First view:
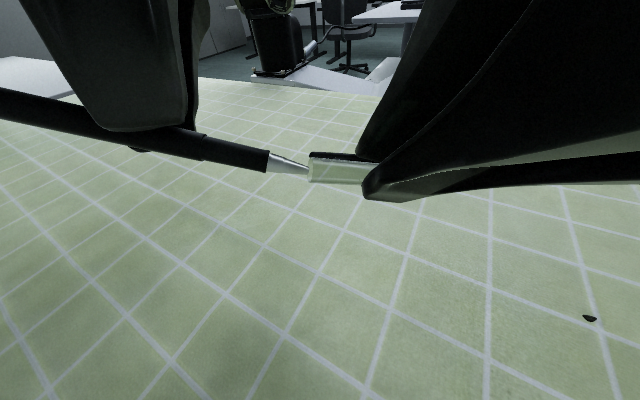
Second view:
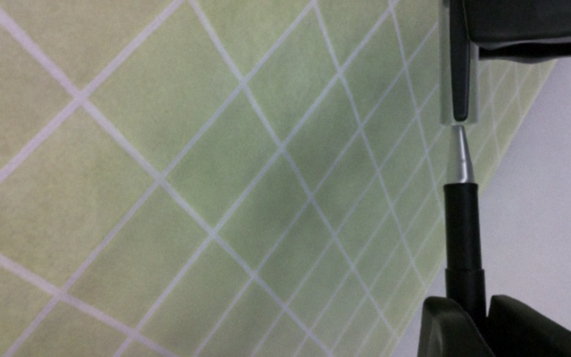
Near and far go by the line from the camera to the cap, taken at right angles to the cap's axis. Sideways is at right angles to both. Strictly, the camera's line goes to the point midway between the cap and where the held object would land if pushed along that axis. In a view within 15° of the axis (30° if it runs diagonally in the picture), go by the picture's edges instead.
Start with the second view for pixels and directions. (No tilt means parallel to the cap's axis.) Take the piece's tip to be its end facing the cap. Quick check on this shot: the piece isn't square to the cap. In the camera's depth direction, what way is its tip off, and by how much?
Away from the camera, 9°
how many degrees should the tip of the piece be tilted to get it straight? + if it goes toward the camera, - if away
+9°
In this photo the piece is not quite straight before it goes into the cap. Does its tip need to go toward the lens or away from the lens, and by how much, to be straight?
Toward the lens, 9°
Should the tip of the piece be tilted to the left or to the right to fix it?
The tip should be tilted to the right.
